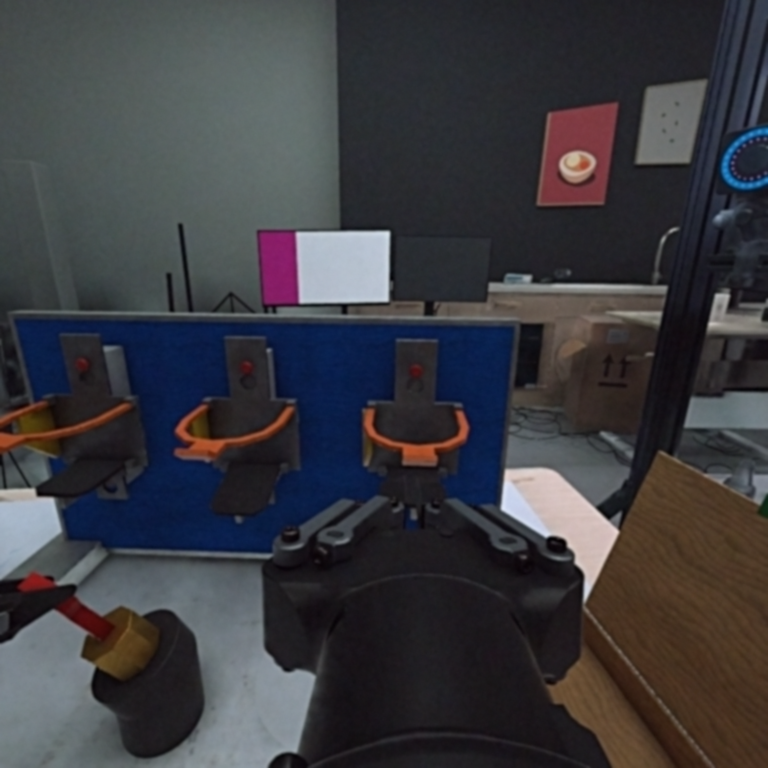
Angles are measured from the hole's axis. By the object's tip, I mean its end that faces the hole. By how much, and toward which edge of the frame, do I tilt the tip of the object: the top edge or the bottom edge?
4.7° toward the bottom edge

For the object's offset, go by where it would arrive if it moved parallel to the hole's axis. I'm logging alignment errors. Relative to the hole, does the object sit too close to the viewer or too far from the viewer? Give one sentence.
It sits too close to the viewer.

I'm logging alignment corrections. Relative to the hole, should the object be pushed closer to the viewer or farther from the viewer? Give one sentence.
It should be pushed farther from the viewer.

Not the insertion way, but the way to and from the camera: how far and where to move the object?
3.6 mm farther from the camera
